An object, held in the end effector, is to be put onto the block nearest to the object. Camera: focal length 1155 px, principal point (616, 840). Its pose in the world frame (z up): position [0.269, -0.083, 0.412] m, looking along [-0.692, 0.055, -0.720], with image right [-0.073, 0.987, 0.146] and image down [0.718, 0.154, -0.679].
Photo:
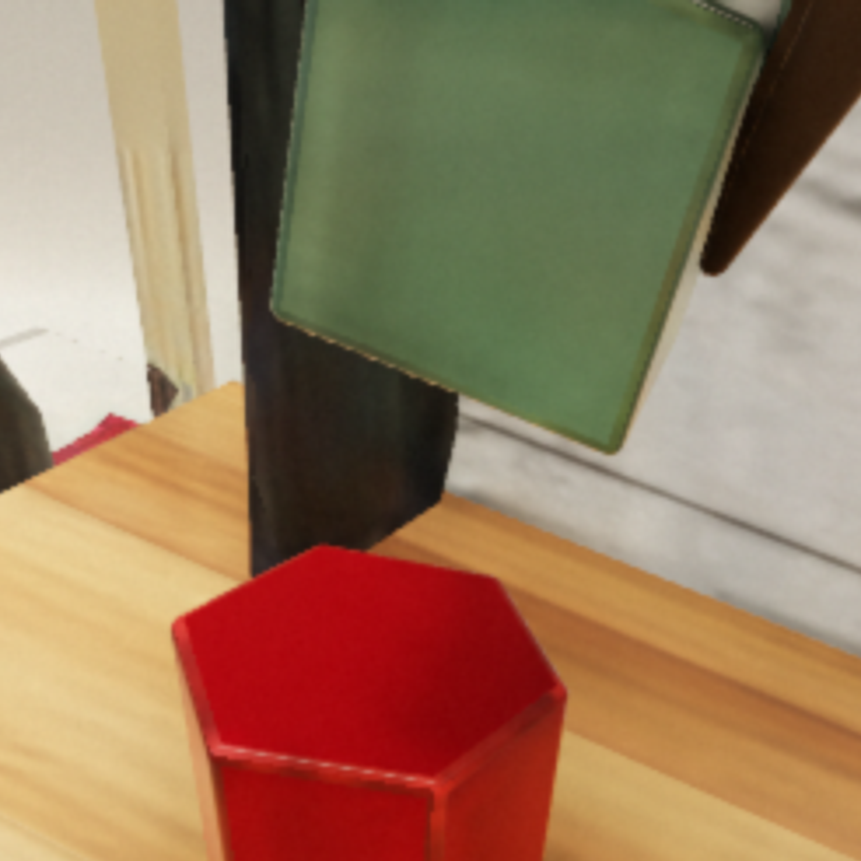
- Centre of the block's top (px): (370, 651)
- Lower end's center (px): (492, 336)
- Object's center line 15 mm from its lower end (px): (538, 150)
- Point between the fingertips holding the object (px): (543, 137)
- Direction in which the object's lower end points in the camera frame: [-0.31, 0.68, 0.66]
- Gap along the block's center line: 33.7 mm
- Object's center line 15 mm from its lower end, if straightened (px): (505, 144)
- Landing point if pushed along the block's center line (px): (470, 646)

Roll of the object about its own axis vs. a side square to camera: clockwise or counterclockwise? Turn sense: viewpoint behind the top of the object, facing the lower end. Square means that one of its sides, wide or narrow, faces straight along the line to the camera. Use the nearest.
Clockwise

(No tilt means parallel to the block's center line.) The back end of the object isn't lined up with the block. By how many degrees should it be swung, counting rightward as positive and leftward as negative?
-10°

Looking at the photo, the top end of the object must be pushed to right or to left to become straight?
left

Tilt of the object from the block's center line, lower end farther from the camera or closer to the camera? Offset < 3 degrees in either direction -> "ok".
ok

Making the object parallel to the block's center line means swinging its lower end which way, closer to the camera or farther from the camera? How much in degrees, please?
2 degrees farther

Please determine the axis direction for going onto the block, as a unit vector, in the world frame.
[0.00, 0.00, -1.00]

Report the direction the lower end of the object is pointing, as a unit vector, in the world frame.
[0.06, -0.17, -0.98]

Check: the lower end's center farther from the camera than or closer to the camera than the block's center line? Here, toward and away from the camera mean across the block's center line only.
Farther

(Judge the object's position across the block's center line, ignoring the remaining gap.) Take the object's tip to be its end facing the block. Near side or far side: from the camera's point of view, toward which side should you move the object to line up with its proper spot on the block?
Near side
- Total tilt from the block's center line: 10 degrees
